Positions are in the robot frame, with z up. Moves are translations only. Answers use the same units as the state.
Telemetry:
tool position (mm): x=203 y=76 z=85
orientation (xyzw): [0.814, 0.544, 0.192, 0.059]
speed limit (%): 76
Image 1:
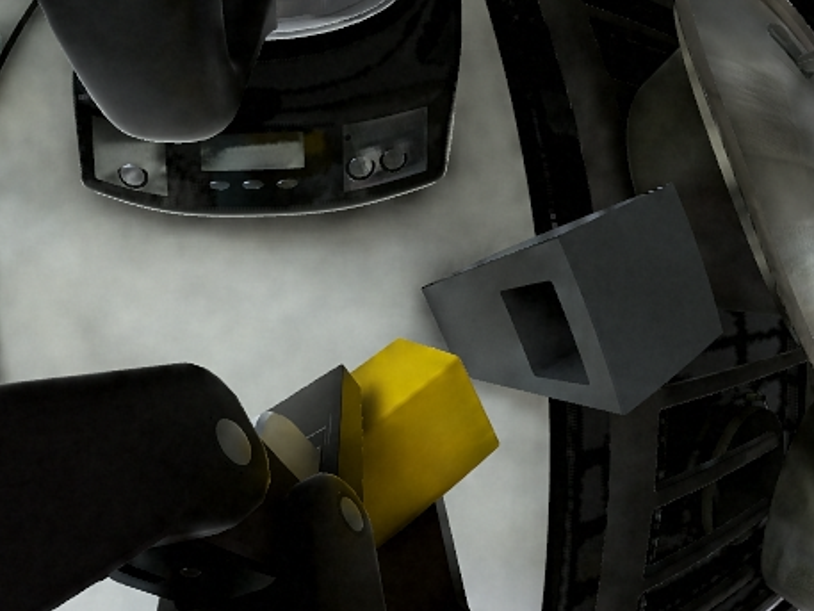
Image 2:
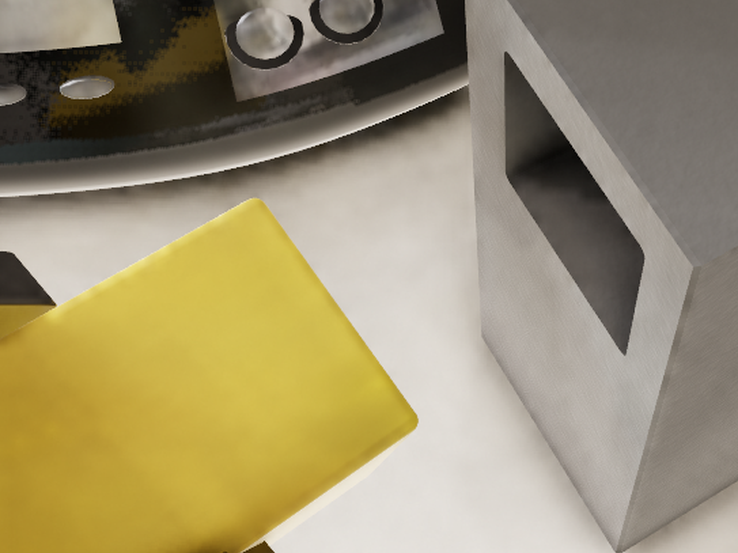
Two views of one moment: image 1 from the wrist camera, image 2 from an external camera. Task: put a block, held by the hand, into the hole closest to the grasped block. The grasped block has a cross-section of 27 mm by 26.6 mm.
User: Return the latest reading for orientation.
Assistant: [0.814, 0.544, 0.192, 0.059]
